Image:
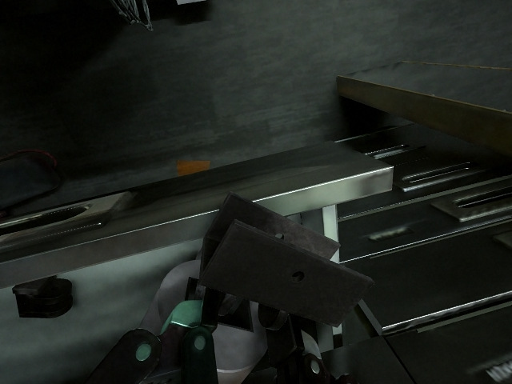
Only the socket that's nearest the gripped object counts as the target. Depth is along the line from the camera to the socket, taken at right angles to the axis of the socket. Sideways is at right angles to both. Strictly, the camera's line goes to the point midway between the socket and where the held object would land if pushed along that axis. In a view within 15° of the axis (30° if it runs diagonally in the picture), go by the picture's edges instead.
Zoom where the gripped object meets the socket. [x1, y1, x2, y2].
[120, 120, 380, 380]
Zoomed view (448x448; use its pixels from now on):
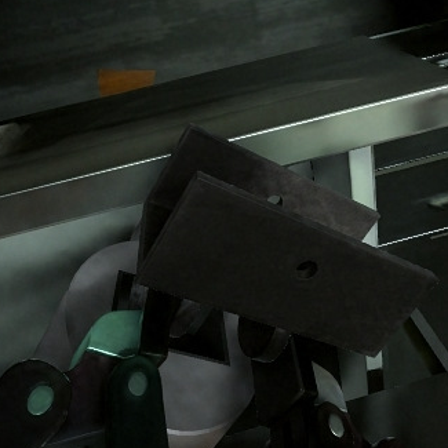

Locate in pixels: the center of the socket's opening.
(172, 316)

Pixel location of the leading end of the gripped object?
(204, 332)

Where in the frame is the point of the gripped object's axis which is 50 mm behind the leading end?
(287, 208)

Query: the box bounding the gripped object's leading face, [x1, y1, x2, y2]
[151, 302, 256, 362]

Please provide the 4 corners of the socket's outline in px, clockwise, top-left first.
(122, 273), (217, 301), (225, 362), (113, 334)

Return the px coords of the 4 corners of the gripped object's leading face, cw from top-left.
(153, 302), (249, 331), (256, 362), (151, 333)

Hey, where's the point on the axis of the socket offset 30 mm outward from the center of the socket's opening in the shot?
(209, 258)

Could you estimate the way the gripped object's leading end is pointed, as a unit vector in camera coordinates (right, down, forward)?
[-0.49, 0.84, 0.22]

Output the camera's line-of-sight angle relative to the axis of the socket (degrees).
47°

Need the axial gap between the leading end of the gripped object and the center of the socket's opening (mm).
19.1 mm

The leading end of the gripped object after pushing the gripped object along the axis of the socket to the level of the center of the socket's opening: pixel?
(177, 370)

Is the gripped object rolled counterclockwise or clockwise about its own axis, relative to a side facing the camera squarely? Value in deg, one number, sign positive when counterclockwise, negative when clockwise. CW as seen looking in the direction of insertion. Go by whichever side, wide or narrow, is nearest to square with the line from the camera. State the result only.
32

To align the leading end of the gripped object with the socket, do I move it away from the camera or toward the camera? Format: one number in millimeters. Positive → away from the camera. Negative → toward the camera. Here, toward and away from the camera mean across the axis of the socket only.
16.8

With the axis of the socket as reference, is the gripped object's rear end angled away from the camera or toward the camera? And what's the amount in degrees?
away, 3°

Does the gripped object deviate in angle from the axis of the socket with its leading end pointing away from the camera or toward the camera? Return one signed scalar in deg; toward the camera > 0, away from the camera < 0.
3
